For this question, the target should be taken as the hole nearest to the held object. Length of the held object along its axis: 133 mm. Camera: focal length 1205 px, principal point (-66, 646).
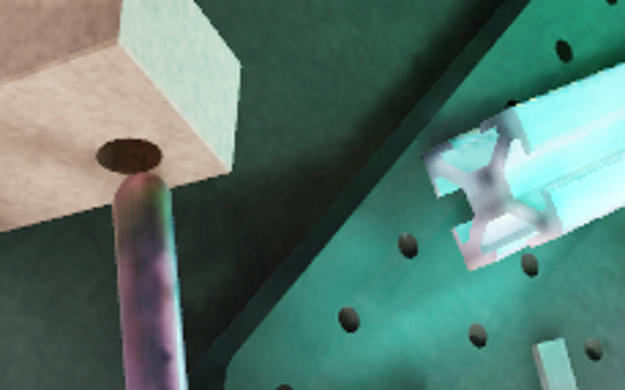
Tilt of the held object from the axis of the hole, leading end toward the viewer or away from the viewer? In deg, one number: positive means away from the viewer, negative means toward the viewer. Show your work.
If it were straight, the held object would be seen about 60° from end-on
It's seen about 57° from end-on
Its back end leans 60 - 57 = 3° toward the viewer, so its leading end points away from the viewer
Answer: 3

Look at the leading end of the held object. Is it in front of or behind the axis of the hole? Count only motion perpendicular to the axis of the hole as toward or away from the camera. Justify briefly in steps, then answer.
Leading end at (140, 185), hole at (129, 156)
Gap along the axis ≈ 2.3 mm
Pushed straight in, it lands at (142, 172)
Its miss has a component of 15.3 px away from the viewer
Scale that way ≈ 3.47 px/mm
Offset = 15.3 / 3.47 = 4.4 mm
Answer: behind

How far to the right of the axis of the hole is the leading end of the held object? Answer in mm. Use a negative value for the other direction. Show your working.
Leading end at (140, 185), hole at (129, 156)
Gap along the axis ≈ 2.3 mm
Pushed straight in, it lands at (142, 172)
Its miss has a component of 14.4 px to the right
Scale that way ≈ 6.31 px/mm
Offset = 14.4 / 6.31 = 2.3 mm
Answer: 2.3

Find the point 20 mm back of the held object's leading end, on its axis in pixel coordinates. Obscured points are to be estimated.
(149, 297)

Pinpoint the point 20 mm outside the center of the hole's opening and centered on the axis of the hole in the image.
(117, 274)

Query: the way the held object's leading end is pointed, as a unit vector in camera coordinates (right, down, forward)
[-0.03, -0.97, 0.23]

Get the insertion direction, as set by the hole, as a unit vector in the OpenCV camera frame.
[0.12, -0.98, 0.15]

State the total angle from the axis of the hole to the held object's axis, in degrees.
10
